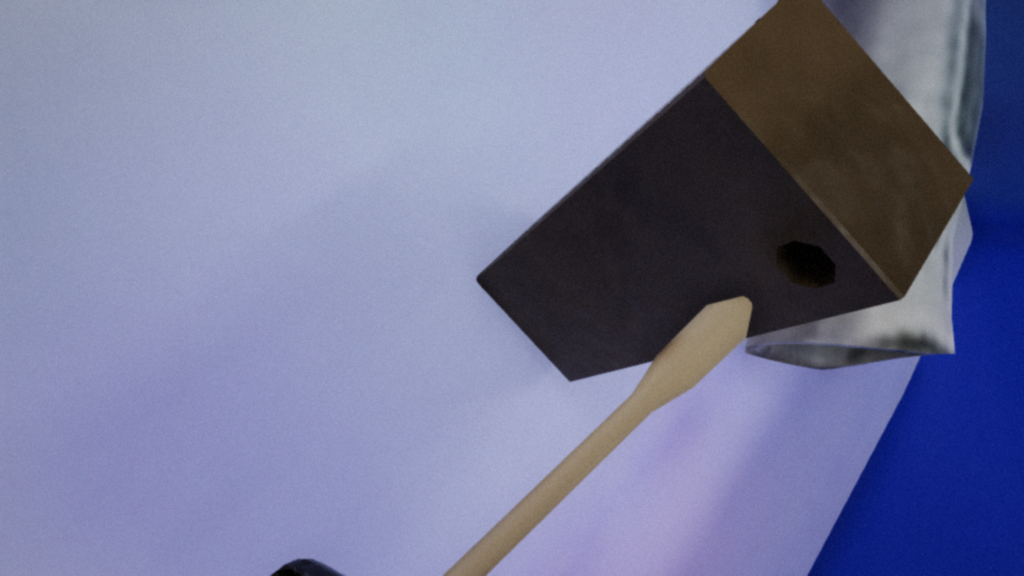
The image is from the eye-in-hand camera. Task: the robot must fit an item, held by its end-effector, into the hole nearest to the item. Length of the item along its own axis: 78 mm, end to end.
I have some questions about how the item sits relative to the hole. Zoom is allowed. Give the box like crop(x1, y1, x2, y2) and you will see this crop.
crop(540, 186, 930, 576)
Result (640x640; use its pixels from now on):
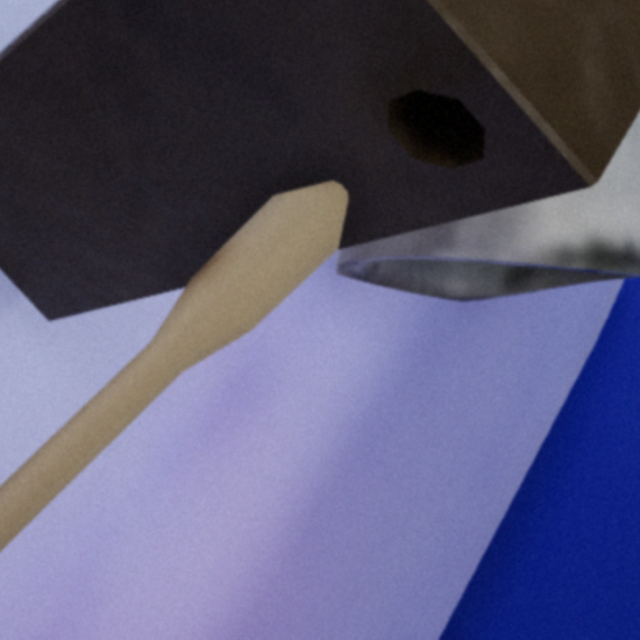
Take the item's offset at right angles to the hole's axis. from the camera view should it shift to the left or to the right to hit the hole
to the right
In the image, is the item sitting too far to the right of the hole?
No
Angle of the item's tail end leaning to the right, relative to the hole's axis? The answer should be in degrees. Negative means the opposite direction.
-7
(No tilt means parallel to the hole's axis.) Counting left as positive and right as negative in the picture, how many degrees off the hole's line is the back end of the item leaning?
7°
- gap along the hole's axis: 3.3 mm
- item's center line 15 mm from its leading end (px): x=173, y=349
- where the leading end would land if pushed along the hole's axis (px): x=362, y=157
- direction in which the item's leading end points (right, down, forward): [0.74, -0.61, 0.28]
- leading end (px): x=337, y=190
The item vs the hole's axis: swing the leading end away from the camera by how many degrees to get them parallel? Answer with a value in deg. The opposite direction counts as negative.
6
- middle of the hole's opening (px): x=434, y=130
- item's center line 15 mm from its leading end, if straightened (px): x=206, y=363
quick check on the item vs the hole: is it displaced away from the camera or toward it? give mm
away from the camera, 5.4 mm
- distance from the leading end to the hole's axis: 5.9 mm
